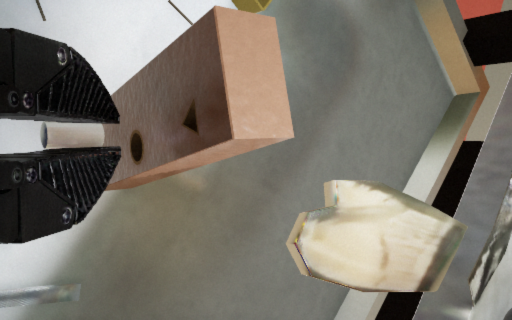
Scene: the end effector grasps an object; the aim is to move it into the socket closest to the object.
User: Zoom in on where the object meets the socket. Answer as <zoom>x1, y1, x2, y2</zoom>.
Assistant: <zoom>20, 60, 170, 210</zoom>
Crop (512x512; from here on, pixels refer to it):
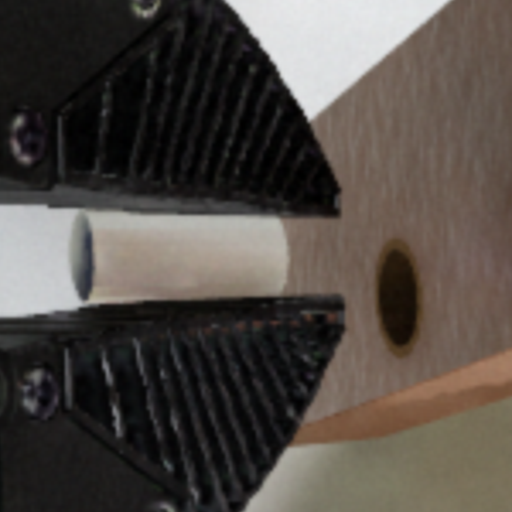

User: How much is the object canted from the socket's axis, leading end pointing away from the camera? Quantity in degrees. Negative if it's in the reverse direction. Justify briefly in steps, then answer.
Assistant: If it were straight, the object would be seen about 72° from end-on
It's seen about 71° from end-on
Its rear end leans 72 - 71 = 1° toward the camera, so its leading end points away from the camera
Answer: 1

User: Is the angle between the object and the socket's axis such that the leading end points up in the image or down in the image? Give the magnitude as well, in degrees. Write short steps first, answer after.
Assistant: Leading end at (275,256)
20 mm back along its center line: (121,256)
If it were straight, that would be at (120,258)
The difference has a component of 2.4 px up in the image
At about 7.68 px/mm, that's 2.4 / 7.68 = 0.3 mm
Its rear end leans asin(0.3 / 20) = 1° that way, so its leading end points down in the image
Answer: down, 1°

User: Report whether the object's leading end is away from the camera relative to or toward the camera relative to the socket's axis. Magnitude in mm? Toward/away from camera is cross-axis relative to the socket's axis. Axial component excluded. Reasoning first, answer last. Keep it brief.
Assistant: Leading end at (275,256), socket at (397,298)
Gap along the axis ≈ 18.3 mm
Pushed straight in, it lands at (401,253)
Its miss has a component of 5.7 px toward the camera
Scale that way ≈ 2.71 px/mm
Offset = 5.7 / 2.71 = 2.1 mm
Answer: toward, 2.1 mm

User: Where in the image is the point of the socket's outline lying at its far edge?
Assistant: (378,298)

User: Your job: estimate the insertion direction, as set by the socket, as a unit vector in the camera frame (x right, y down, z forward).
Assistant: [0.78, -0.06, 0.62]

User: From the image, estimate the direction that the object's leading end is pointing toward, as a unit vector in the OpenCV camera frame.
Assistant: [0.77, -0.04, 0.64]
